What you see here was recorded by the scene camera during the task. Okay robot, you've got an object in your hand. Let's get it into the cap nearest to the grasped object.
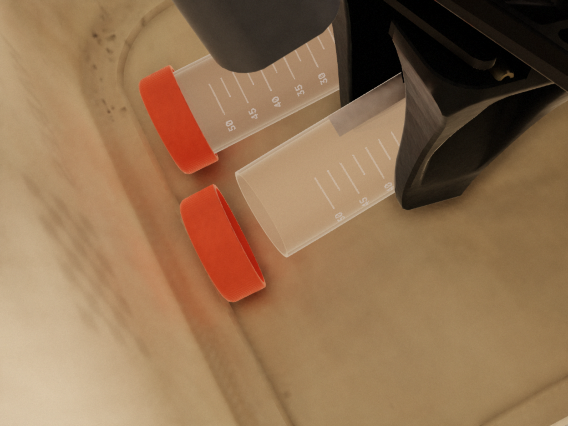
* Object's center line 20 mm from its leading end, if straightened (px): (321, 184)
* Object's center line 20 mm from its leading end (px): (319, 179)
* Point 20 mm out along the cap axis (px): (299, 205)
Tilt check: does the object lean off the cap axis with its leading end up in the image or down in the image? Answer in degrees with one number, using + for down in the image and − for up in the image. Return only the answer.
4
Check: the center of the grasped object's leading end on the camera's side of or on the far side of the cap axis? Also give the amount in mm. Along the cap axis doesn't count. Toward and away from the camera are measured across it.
Can't tell exactly from this view: probably between 10.0 mm to the camera's side and 9.0 mm to the far side. A closer look or another angle would help.
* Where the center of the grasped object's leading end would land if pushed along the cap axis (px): (235, 227)
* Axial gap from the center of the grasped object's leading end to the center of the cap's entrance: 8.8 mm
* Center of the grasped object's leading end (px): (261, 214)
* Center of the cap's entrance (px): (240, 235)
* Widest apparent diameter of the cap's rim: 105 px
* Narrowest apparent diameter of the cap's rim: 7 px
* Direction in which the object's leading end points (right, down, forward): [-0.85, 0.51, 0.11]
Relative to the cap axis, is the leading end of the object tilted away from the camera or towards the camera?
Away
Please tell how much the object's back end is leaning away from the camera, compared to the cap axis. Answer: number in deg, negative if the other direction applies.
-6
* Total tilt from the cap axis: 7 degrees
